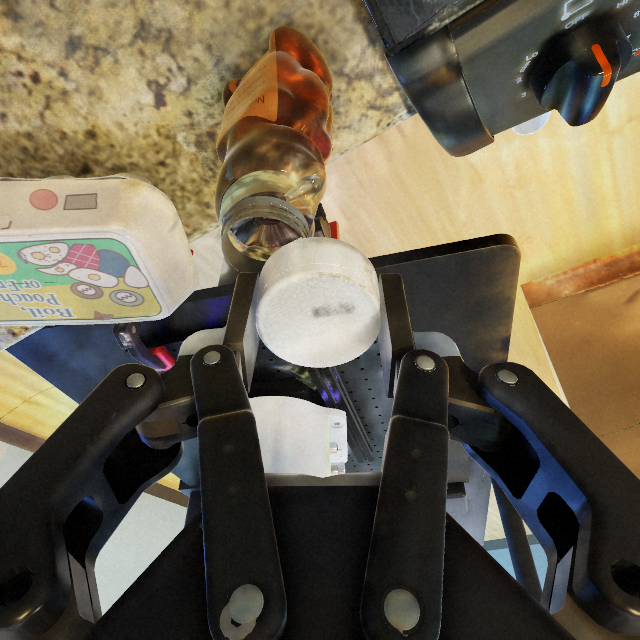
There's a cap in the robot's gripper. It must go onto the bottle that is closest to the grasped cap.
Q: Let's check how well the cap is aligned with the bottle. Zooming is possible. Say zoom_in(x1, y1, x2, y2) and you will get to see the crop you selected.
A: zoom_in(140, 50, 460, 370)
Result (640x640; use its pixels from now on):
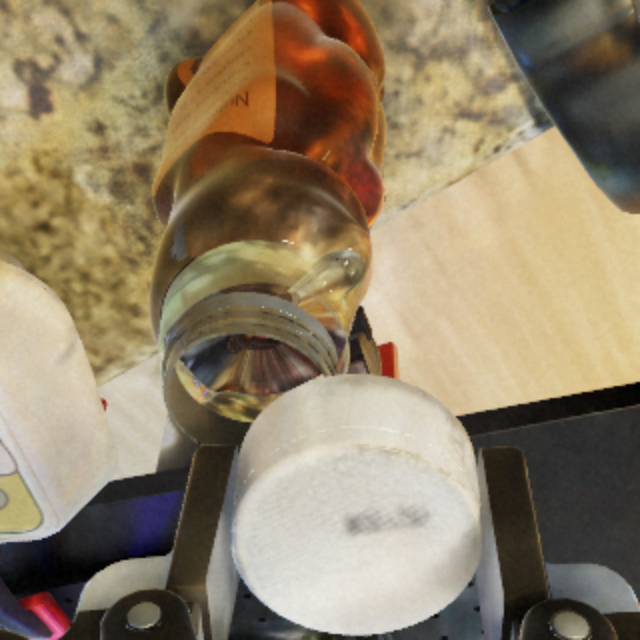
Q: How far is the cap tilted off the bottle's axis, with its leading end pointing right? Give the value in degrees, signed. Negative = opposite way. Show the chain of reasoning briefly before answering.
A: Leading end at (356, 477)
10 mm back along its center line: (357, 513)
If it were straight, that would be at (357, 521)
The difference has a component of 0.9 px left
At about 6.07 px/mm, that's 0.9 / 6.07 = 0.1 mm
Its rear end leans asin(0.1 / 10) = 1° that way, so its leading end points right
Final answer: 1
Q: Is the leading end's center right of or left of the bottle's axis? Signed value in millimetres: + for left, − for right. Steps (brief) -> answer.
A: Leading end at (356, 477), bottle at (249, 400)
Gap along the axis ≈ 24.7 mm
Pushed straight on, it lands at (355, 383)
Its miss has a component of 105.6 px right
Scale that way ≈ 5.23 px/mm
Offset = 105.6 / 5.23 = 20.2 mm
Final answer: -20.2
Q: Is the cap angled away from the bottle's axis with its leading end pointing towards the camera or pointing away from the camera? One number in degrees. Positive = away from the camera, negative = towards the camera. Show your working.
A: If it were straight, the cap would be seen about 46° from end-on
It's seen about 36° from end-on
Its rear end leans 46 - 36 = 10° towards the camera, so its leading end points away from the camera
Final answer: 10
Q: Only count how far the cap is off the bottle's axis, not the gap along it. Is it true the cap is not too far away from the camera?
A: Yes
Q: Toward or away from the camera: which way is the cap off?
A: Toward the camera
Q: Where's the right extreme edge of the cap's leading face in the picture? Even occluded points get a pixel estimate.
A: (474, 485)
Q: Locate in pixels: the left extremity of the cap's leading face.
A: (237, 470)
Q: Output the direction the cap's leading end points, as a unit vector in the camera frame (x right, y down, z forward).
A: [-0.01, -0.64, 0.77]
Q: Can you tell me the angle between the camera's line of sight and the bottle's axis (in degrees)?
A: 42 degrees
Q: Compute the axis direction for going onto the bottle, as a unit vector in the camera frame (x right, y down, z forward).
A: [-0.01, -0.77, 0.64]
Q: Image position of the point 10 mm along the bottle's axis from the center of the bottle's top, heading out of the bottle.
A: (245, 436)
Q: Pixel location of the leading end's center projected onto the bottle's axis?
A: (239, 494)
